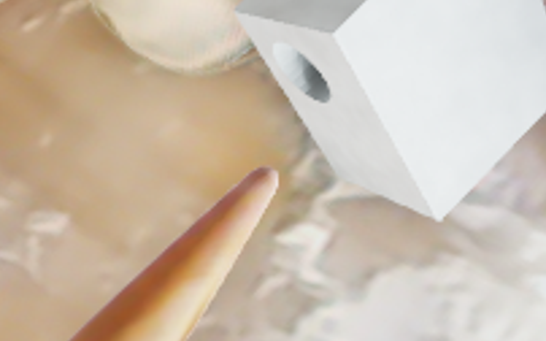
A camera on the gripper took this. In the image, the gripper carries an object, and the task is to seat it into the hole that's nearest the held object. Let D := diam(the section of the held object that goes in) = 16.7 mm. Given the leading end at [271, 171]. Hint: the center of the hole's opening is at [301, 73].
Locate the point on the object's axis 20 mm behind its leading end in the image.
[217, 237]
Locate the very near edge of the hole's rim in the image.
[311, 62]
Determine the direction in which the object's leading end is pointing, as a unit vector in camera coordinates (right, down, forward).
[0.61, -0.74, 0.28]
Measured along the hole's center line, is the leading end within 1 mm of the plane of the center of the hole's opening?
no
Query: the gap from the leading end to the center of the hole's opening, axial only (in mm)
20
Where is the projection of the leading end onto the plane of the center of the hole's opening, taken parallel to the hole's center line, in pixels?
[332, 110]
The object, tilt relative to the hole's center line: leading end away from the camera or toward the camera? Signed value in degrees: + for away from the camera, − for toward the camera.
+10.4
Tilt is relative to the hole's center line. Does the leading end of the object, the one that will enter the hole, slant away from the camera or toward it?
away
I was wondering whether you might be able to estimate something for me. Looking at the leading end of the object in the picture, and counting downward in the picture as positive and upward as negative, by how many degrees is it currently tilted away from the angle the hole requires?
-4.9°
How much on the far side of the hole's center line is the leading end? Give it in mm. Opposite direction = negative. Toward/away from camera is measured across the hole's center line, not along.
+3
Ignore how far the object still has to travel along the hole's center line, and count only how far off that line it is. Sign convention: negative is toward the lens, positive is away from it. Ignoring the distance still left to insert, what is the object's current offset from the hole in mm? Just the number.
3
